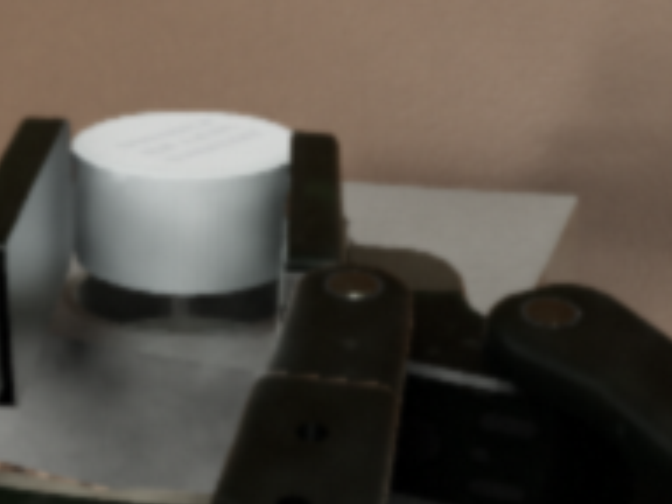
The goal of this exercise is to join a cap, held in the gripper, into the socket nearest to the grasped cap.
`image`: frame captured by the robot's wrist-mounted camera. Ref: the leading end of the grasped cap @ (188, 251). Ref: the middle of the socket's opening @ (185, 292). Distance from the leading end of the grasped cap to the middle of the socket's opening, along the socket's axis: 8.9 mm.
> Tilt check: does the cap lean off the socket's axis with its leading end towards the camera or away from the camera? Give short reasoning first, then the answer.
If it were straight, the cap would be seen about 72° from end-on
It's seen about 69° from end-on
Its rear end leans 72 - 69 = 3° towards the camera, so its leading end points away from the camera
Answer: away
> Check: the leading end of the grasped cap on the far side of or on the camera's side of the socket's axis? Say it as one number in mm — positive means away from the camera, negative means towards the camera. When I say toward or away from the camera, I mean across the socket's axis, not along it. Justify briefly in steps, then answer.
Leading end at (188, 251), socket at (185, 292)
Gap along the axis ≈ 8.9 mm
Pushed straight in, it lands at (188, 313)
Its miss has a component of 20.5 px towards the camera
Scale that way ≈ 2.42 px/mm
Offset = 20.5 / 2.42 = 8.5 mm
Answer: -8.5
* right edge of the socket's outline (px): (295, 291)
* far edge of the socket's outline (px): (185, 259)
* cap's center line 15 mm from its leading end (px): (188, 144)
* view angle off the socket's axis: 71°
